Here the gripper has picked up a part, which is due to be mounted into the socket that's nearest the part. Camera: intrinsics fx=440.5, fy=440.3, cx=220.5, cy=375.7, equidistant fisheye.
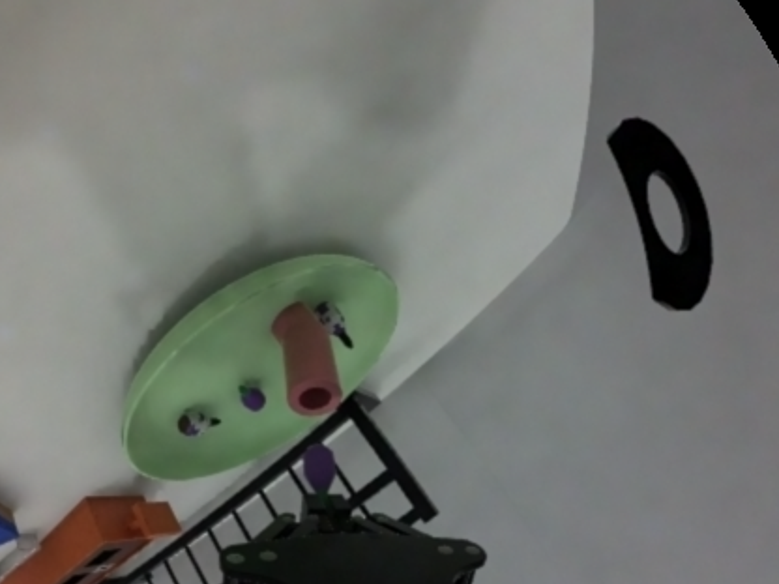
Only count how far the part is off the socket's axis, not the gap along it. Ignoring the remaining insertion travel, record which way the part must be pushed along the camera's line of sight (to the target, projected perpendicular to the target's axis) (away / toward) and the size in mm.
Toward, 5.4 mm
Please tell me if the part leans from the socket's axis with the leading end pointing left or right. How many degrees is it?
1° right
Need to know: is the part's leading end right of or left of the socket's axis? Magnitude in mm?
2.3 mm left
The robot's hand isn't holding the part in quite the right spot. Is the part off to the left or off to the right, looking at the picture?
It's off to the left.
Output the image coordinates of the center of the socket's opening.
(315, 398)
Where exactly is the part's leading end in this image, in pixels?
(317, 450)
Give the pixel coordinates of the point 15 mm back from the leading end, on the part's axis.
(320, 476)
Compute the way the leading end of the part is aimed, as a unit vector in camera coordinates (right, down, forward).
[0.04, -0.71, 0.70]
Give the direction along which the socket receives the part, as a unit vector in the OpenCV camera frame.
[0.03, -0.71, 0.70]
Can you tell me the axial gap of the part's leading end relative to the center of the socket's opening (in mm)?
28.0
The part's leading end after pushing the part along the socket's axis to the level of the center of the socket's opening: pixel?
(311, 406)
